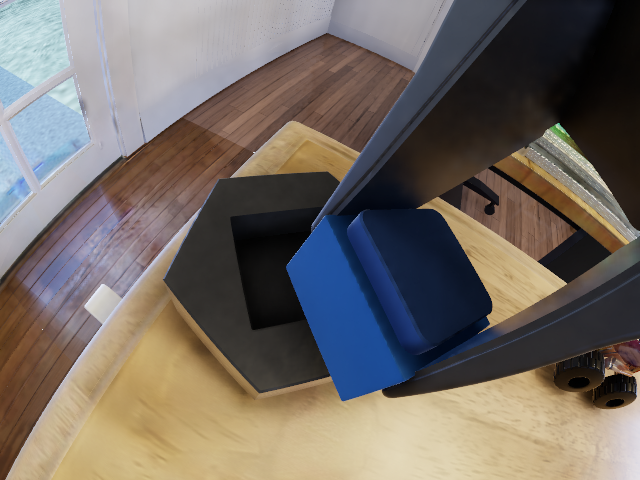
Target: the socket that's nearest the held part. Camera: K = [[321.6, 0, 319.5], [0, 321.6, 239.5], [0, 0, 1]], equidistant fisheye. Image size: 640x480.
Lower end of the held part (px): [366, 314]
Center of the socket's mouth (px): [300, 259]
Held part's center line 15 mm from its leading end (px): [406, 286]
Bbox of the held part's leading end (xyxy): [284, 251, 434, 402]
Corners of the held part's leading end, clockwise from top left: [284, 265], [382, 251], [434, 353], [341, 402]
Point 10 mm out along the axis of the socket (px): [306, 241]
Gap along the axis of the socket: 14 mm
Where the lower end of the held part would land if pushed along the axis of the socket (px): [348, 331]

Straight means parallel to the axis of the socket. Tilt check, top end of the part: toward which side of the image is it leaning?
Right

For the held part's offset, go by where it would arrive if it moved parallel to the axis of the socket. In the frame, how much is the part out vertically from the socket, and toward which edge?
21 mm, toward the bottom edge

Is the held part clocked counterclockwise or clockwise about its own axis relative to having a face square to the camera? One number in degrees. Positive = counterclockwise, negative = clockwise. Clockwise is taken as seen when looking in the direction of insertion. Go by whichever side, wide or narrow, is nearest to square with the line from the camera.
-12.9

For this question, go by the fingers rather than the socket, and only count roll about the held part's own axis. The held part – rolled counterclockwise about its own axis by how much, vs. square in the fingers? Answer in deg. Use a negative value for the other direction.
-0.3

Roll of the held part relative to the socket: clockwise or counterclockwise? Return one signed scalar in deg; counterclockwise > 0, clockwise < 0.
6.5

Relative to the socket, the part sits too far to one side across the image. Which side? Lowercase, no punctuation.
right

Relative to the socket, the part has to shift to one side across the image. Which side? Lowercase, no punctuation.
left

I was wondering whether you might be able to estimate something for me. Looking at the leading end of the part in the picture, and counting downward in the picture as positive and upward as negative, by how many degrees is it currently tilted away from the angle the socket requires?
+5.0°

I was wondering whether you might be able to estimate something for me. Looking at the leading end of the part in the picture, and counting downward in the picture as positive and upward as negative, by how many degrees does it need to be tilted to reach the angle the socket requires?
-5.0°
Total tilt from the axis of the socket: 14.4 degrees
